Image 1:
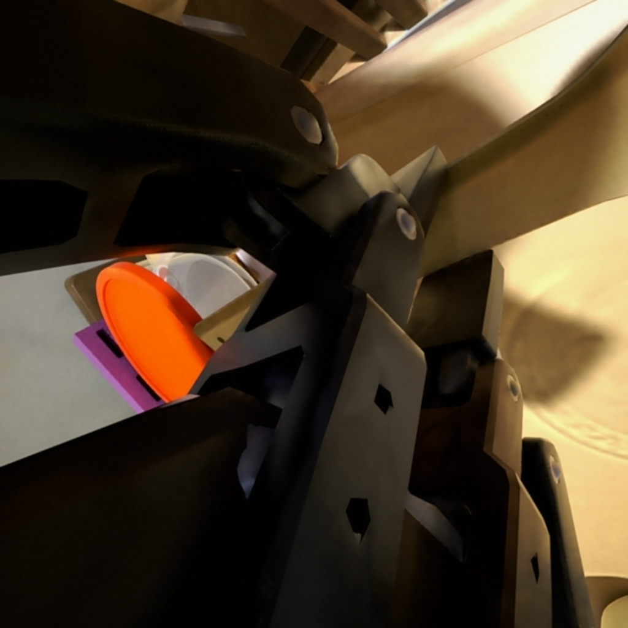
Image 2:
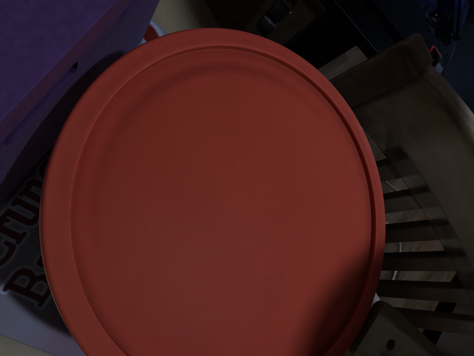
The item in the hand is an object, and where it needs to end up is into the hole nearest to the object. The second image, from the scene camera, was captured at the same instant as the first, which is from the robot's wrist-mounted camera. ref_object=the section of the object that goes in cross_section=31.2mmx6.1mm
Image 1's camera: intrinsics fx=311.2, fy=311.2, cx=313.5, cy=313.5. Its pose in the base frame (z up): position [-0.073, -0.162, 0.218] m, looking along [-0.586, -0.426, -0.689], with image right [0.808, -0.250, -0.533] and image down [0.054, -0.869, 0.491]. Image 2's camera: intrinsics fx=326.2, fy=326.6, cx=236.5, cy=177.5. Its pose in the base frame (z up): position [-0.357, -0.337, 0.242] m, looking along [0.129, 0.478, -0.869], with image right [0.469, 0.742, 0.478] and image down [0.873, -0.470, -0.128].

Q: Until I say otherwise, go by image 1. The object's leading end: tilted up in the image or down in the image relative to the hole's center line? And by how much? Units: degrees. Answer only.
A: up, 4°
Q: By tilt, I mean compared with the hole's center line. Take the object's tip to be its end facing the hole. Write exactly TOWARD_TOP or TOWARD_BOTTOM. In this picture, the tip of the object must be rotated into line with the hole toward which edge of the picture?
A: TOWARD_BOTTOM
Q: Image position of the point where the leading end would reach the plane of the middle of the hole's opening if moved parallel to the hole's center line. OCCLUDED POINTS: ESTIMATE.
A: [150, 387]
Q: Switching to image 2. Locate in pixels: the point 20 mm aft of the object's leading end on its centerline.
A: [390, 344]
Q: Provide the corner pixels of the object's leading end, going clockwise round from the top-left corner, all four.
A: [377, 297], [385, 302], [353, 354], [346, 348]
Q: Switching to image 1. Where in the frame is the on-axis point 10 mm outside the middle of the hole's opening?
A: [152, 385]
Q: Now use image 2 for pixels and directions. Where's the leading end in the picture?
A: [365, 325]
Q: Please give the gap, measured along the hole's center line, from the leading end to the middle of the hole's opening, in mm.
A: 168 mm
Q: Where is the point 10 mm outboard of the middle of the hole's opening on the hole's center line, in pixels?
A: [71, 122]
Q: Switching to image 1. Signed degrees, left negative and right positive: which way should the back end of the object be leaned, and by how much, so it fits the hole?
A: -2°
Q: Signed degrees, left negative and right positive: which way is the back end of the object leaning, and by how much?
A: +2°
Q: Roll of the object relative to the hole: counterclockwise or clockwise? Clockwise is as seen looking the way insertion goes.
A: counterclockwise
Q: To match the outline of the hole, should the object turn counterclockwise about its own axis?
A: no
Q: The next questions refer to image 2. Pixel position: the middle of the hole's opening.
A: [43, 102]
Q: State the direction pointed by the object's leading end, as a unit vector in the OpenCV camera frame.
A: [-0.73, -0.62, -0.27]
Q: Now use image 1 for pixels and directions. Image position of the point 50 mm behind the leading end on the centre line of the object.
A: [249, 324]
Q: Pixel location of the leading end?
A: [212, 343]
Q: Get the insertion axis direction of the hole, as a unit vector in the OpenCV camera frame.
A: [-0.61, 0.34, 0.71]
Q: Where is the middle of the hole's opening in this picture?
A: [150, 386]
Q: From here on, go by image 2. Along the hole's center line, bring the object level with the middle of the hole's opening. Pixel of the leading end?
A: [42, 103]
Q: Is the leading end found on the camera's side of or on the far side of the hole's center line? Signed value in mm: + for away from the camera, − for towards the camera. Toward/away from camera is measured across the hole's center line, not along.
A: 0
